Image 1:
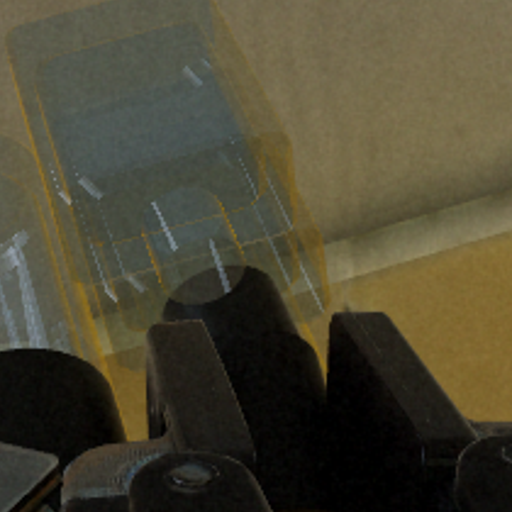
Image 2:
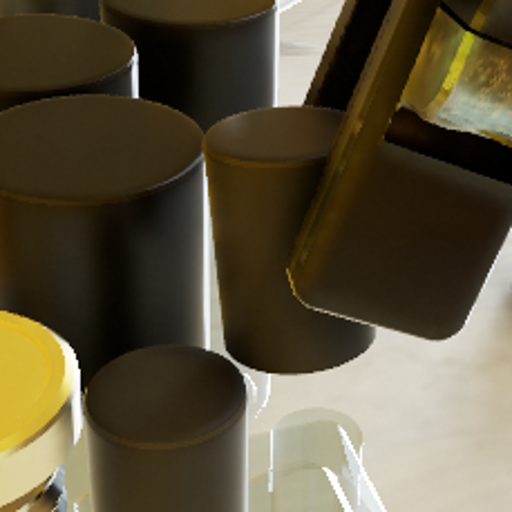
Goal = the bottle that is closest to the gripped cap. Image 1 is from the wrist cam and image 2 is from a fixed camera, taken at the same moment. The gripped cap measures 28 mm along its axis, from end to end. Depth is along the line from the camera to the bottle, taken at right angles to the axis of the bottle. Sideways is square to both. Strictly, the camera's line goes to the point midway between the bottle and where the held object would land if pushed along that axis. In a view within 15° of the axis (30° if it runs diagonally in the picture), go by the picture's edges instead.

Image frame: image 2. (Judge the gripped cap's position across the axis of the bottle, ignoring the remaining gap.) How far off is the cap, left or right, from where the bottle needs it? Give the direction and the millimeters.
3 mm left
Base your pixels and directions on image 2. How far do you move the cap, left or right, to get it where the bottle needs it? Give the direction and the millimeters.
3 mm right
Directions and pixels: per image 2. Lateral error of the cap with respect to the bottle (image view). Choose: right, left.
Left
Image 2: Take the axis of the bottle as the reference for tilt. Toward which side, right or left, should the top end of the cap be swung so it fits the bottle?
right
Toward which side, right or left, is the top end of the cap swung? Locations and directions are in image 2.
left
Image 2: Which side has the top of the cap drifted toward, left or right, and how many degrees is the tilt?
Left, 6°
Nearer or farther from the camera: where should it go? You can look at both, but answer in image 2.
farther
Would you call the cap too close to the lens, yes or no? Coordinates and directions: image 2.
Yes
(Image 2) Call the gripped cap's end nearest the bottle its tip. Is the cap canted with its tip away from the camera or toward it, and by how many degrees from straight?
Tip toward the camera, 6°
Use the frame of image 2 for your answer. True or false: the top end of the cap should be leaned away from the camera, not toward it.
False
